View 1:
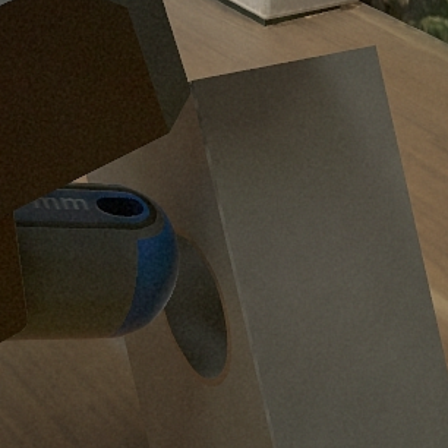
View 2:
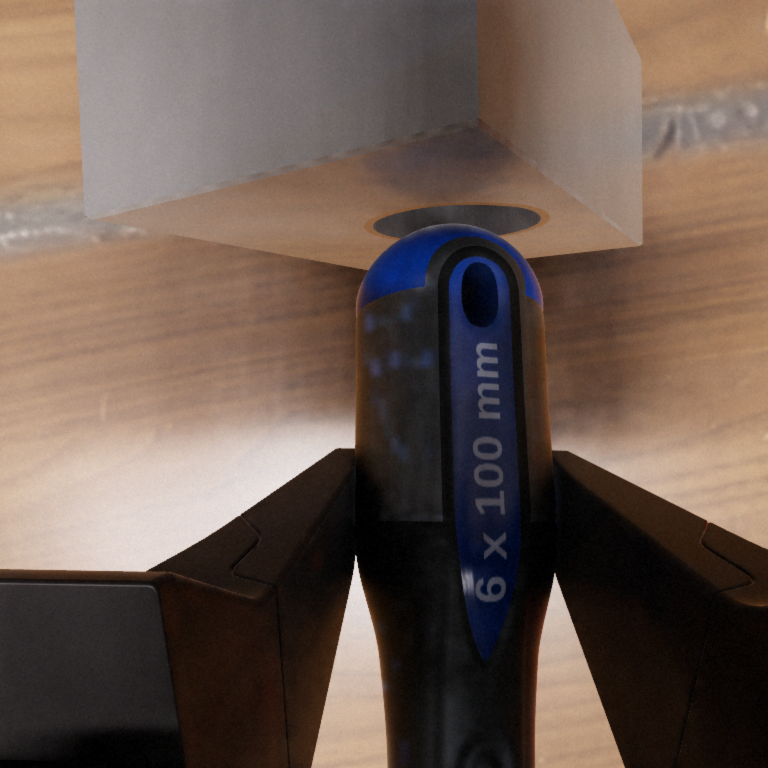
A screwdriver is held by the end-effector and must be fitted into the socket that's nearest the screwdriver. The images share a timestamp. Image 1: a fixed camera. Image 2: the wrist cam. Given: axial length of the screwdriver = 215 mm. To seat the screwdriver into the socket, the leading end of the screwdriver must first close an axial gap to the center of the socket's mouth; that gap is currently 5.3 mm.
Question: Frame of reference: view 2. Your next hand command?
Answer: Tilt the screwdriver's rear end 16.5 degrees away from the camera, pivoting on its leading end. Move the screwdriver 1.9 mm right and 12.6 mm away from the camera. Then guide it straight in.
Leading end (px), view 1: [165, 261]
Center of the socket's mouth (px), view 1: [191, 306]
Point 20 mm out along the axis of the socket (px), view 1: [112, 330]
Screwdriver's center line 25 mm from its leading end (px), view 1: [64, 260]
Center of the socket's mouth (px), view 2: [455, 224]
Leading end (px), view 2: [446, 239]
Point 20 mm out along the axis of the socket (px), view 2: [457, 320]
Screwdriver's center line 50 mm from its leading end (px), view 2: [453, 508]
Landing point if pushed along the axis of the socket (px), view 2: [445, 211]
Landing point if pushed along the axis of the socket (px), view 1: [186, 256]
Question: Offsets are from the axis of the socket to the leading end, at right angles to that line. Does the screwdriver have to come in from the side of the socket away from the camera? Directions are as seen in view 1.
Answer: No
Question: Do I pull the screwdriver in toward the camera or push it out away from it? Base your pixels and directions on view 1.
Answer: Push it out away from the camera, 5.3 mm.
